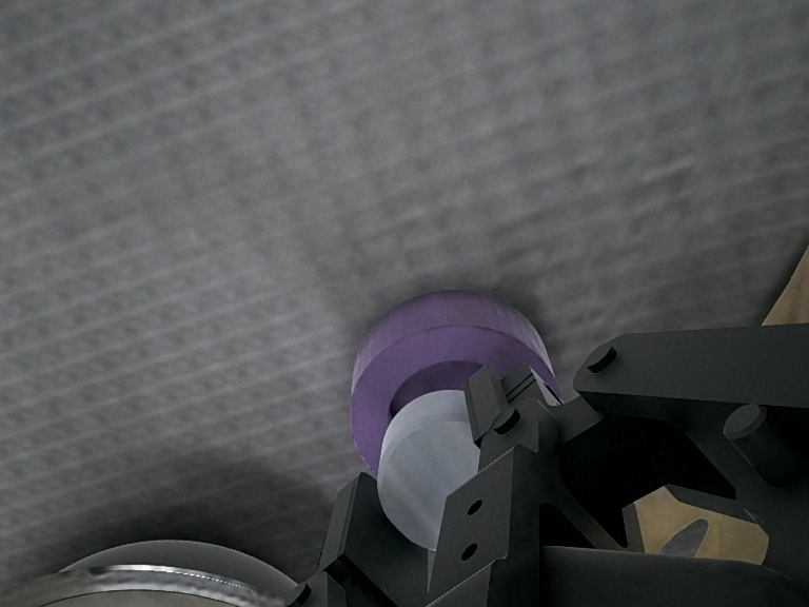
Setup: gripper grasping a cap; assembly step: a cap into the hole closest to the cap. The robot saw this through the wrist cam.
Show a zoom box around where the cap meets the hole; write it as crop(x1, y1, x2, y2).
crop(230, 287, 550, 607)
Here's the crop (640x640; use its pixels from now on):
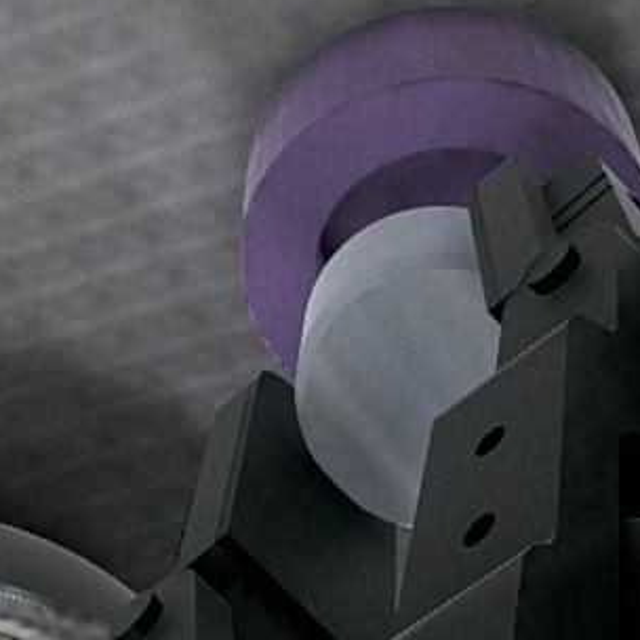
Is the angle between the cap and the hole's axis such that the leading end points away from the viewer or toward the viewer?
away
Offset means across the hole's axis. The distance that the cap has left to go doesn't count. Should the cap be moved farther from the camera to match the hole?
Yes
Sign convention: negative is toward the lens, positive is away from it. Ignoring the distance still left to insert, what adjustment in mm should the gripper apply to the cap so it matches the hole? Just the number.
6.2
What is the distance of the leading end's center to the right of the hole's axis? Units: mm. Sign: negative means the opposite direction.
-2.1
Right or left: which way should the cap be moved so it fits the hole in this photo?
right
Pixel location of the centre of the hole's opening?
(451, 266)
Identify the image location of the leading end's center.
(441, 338)
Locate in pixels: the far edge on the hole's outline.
(462, 375)
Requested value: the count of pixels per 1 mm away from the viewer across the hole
6.5
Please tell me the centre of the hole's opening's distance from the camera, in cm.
20.8 cm
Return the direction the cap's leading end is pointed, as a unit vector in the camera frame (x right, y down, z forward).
[0.04, -0.20, 0.98]
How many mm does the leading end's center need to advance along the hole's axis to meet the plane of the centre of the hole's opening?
23.2 mm
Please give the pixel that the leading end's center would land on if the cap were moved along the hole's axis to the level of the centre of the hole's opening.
(431, 226)
